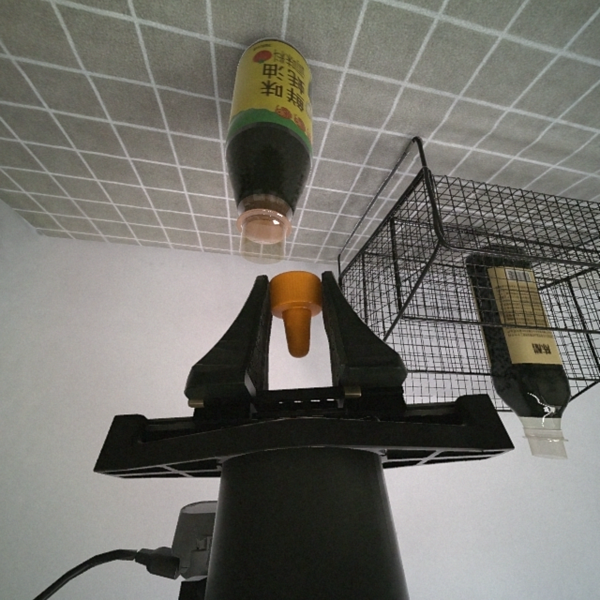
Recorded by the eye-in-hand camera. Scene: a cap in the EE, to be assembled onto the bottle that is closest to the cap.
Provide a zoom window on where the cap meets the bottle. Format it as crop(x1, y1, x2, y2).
crop(200, 190, 420, 410)
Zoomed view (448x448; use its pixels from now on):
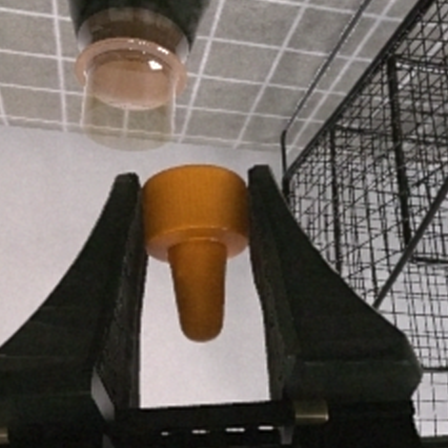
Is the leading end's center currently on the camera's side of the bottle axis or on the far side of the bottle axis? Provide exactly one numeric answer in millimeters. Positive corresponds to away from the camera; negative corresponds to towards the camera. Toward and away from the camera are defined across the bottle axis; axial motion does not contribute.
15
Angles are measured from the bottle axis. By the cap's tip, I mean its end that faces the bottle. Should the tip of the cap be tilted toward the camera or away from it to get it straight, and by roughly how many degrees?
Toward the camera, 4°
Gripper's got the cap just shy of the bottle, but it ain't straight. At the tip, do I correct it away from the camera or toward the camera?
Toward
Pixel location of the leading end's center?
(193, 190)
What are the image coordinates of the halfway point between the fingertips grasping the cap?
(194, 197)
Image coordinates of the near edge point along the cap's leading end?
(198, 163)
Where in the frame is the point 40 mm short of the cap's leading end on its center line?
(201, 324)
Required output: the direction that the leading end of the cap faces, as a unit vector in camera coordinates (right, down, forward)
[-0.06, -0.91, 0.41]
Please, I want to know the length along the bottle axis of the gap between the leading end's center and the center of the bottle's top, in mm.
25 mm
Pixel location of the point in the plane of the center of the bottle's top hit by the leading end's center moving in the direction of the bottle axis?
(195, 117)
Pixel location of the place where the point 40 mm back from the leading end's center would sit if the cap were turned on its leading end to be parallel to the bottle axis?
(190, 326)
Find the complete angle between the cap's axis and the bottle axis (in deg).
6°
